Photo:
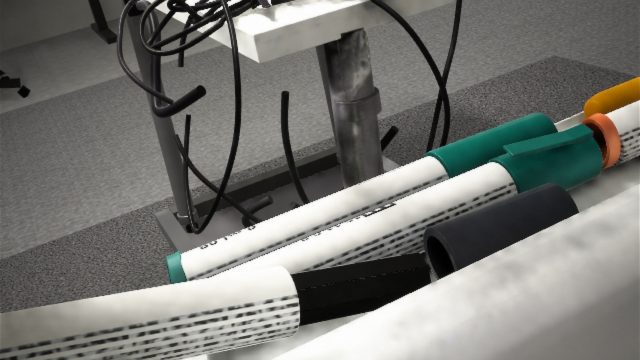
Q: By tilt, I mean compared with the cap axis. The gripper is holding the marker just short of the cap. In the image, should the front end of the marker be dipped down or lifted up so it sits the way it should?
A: up
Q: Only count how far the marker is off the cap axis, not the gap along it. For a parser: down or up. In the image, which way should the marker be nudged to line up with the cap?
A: up
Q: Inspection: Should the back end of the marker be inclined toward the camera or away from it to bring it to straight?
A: The back end should be inclined 12° away from the camera.
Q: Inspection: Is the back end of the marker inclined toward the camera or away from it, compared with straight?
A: The back end is inclined 12° toward the camera.
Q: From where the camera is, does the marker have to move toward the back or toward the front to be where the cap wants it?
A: back
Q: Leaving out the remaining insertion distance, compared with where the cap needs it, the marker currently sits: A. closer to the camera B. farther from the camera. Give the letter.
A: A
